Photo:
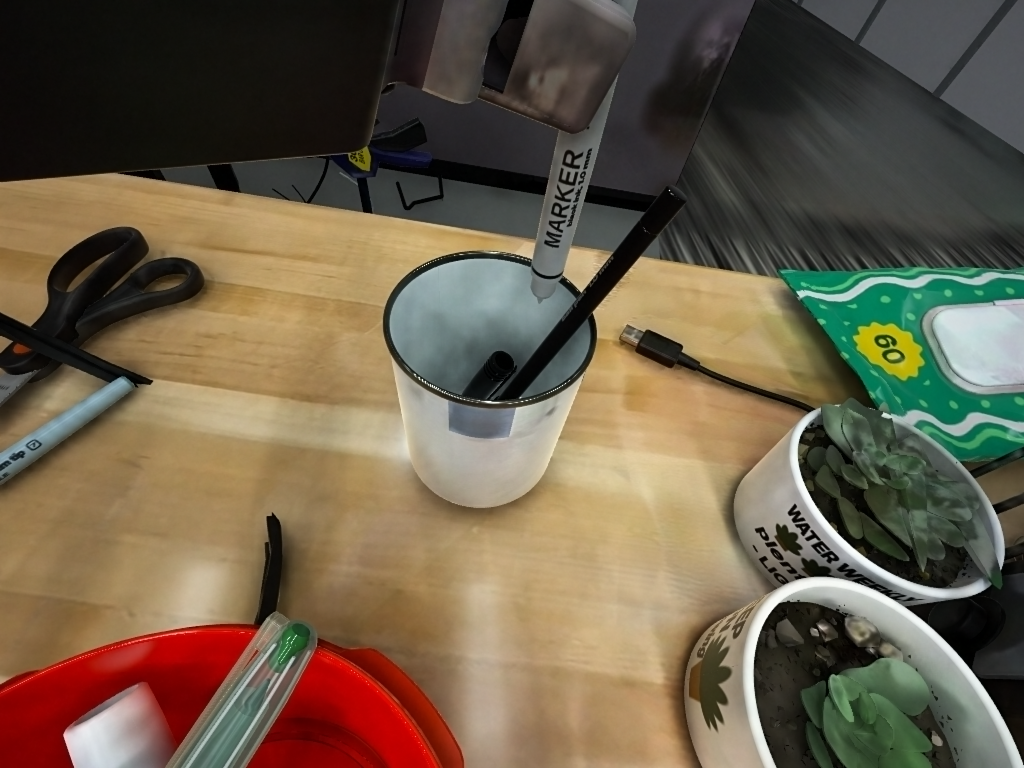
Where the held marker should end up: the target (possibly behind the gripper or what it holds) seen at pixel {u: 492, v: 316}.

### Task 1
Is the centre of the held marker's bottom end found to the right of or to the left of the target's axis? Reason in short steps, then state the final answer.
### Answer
Leading end at (539, 302), target at (492, 316)
Gap along the axis ≈ 2.9 mm
Pushed straight in, it lands at (538, 308)
Its miss has a component of 43.6 px to the right
Scale that way ≈ 2.83 px/mm
Offset = 43.6 / 2.83 = 15.4 mm
Answer: Right

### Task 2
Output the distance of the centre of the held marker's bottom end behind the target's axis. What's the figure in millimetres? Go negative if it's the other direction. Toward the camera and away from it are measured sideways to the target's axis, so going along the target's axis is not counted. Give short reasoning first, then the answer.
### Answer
Leading end at (539, 302), target at (492, 316)
Gap along the axis ≈ 2.9 mm
Pushed straight in, it lands at (538, 308)
Its miss has a component of 14.5 px away from the viewer
Scale that way ≈ 1.99 px/mm
Offset = 14.5 / 1.99 = 7.3 mm
Answer: +7.3

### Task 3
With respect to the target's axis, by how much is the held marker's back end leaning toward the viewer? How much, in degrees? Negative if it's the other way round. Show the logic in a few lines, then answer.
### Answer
Leading end at (539, 302)
50 mm back along its center line: (570, 173)
If it were straight, that would be at (568, 162)
The difference has a component of 9.1 px toward the viewer
At about 1.92 px/mm, that's 9.1 / 1.92 = 4.7 mm
Its back end leans asin(4.7 / 50) = 5° that way, so its leading end points away from the viewer
Answer: +5

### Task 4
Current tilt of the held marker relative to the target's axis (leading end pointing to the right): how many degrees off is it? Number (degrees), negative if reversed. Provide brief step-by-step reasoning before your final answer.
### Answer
Leading end at (539, 302)
50 mm back along its center line: (570, 173)
If it were straight, that would be at (568, 162)
The difference has a component of 3.3 px to the right
At about 3.83 px/mm, that's 3.3 / 3.83 = 0.9 mm
Its back end leans asin(0.9 / 50) = 1° that way, so its leading end points to the left
Answer: -1
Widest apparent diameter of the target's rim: 204 px
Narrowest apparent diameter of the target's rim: 145 px
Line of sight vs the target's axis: 45 degrees
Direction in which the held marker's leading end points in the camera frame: [-0.11, 0.51, 0.85]
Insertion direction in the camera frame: [-0.10, 0.59, 0.80]
